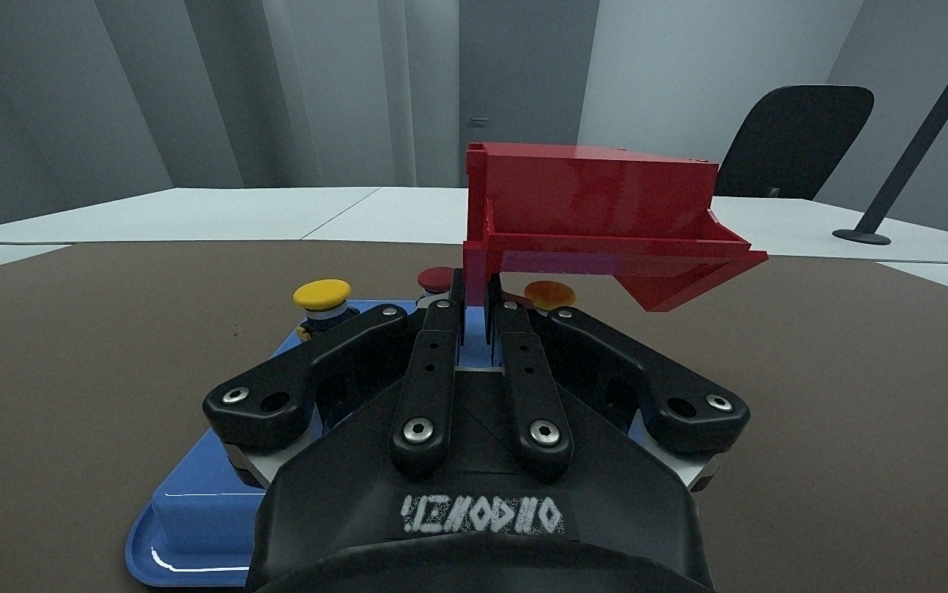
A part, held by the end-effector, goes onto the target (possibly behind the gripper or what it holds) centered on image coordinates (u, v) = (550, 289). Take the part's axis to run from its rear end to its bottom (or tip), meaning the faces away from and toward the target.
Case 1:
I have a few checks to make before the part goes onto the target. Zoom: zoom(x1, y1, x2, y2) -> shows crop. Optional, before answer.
zoom(480, 70, 740, 330)
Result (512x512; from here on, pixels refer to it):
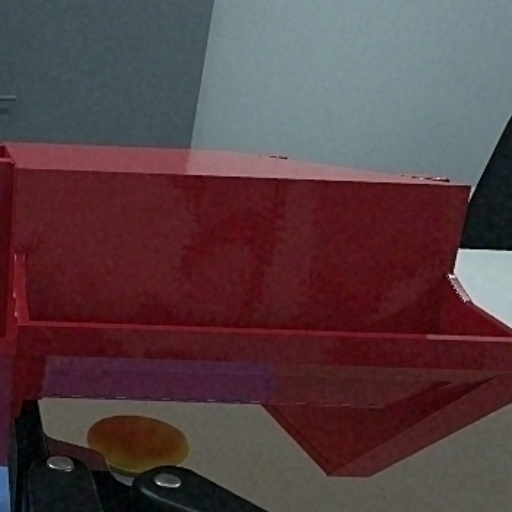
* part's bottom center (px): (120, 376)
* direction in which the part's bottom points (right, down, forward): [-0.04, 0.88, 0.48]
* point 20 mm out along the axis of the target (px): (146, 385)
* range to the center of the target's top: 24.5 cm
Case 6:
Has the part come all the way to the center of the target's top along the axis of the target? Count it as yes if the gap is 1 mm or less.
no
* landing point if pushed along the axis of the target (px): (113, 429)
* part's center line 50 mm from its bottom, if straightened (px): (138, 237)
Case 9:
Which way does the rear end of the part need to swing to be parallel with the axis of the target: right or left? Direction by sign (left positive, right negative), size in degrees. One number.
1
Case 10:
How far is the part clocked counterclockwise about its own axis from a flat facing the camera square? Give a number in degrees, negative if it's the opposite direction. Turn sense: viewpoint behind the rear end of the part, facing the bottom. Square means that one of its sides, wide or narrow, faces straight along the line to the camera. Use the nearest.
14
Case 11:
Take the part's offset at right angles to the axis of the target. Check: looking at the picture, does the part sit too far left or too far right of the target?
Too far left
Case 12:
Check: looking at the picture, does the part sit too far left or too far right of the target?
Too far left
